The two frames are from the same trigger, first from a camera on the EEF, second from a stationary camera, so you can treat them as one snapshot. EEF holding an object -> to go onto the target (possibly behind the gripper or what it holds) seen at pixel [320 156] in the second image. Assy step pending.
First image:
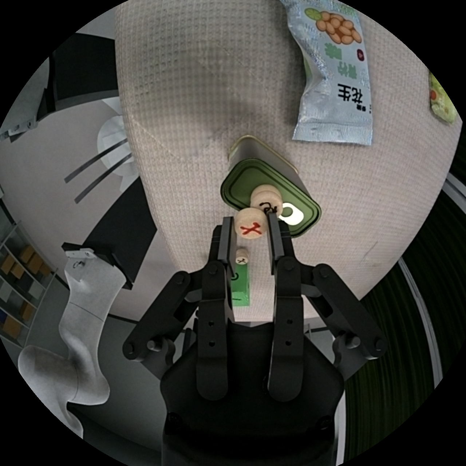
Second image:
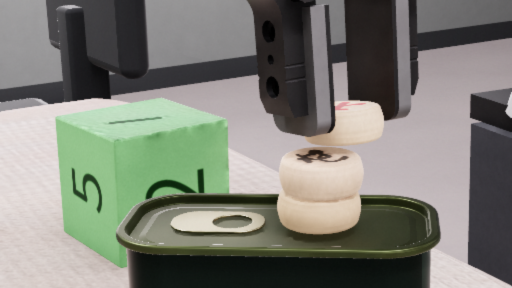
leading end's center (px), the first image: [250, 218]
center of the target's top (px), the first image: [267, 210]
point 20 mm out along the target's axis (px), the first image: [270, 228]
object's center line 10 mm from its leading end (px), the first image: [251, 228]
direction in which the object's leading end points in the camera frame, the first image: [0.04, -0.75, 0.66]
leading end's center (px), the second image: [343, 139]
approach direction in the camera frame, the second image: [0.03, 0.96, 0.27]
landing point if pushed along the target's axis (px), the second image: [343, 144]
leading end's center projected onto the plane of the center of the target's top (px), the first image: [250, 217]

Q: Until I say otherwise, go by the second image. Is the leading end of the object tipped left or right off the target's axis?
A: right

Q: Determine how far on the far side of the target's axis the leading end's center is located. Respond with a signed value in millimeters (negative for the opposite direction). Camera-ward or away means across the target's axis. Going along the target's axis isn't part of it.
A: 12

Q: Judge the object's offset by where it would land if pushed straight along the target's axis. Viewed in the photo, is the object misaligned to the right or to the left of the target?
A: Right

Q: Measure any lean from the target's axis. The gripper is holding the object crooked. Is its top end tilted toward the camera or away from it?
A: away

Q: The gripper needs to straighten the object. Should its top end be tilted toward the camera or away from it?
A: toward

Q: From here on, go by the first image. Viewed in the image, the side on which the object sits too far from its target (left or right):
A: Left
